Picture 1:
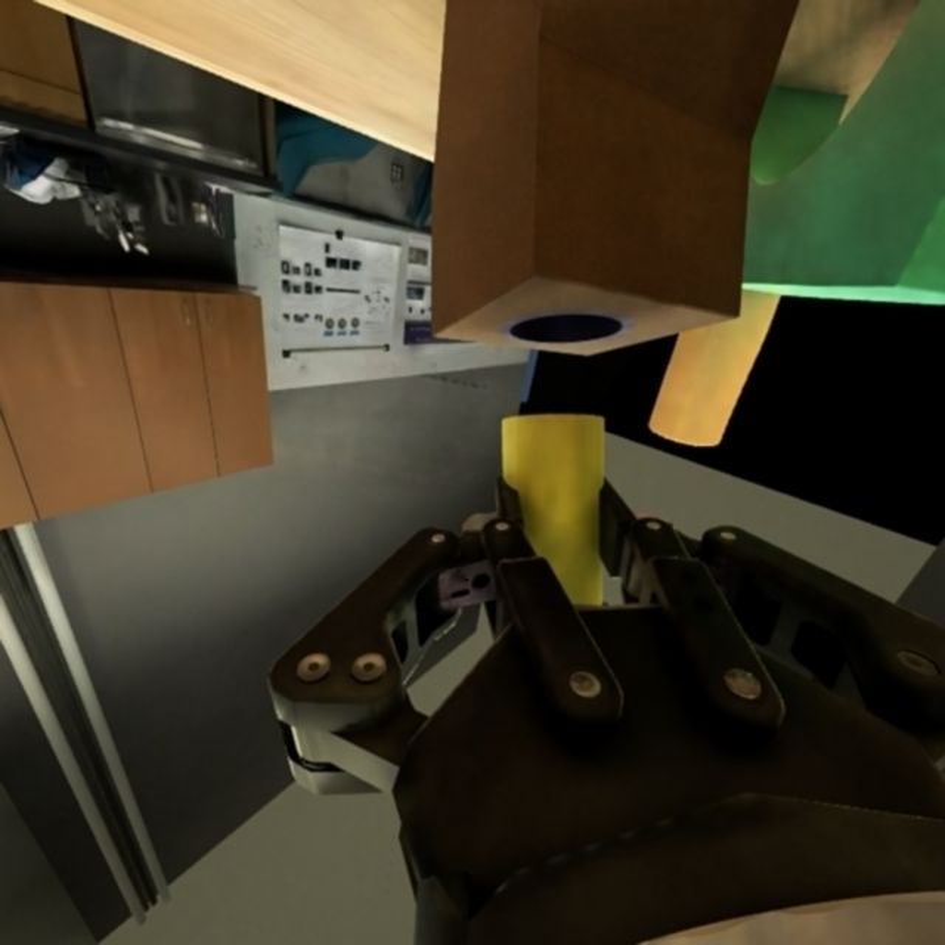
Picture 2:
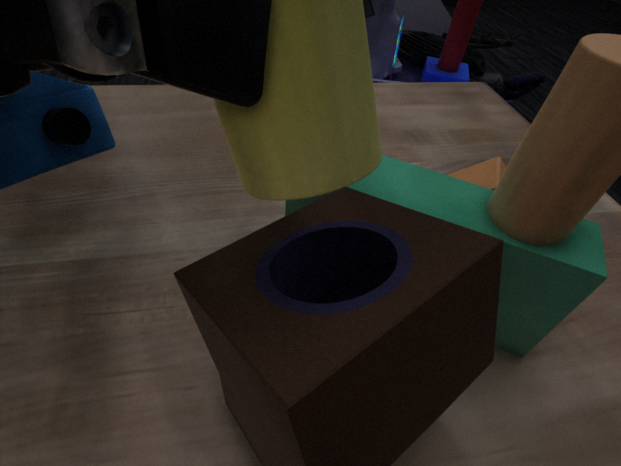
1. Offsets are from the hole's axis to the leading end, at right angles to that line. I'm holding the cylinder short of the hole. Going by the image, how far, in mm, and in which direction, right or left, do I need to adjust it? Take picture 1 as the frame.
3.8 mm, right
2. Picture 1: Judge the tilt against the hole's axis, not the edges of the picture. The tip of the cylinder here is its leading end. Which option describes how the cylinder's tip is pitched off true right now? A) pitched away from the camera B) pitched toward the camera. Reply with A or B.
A
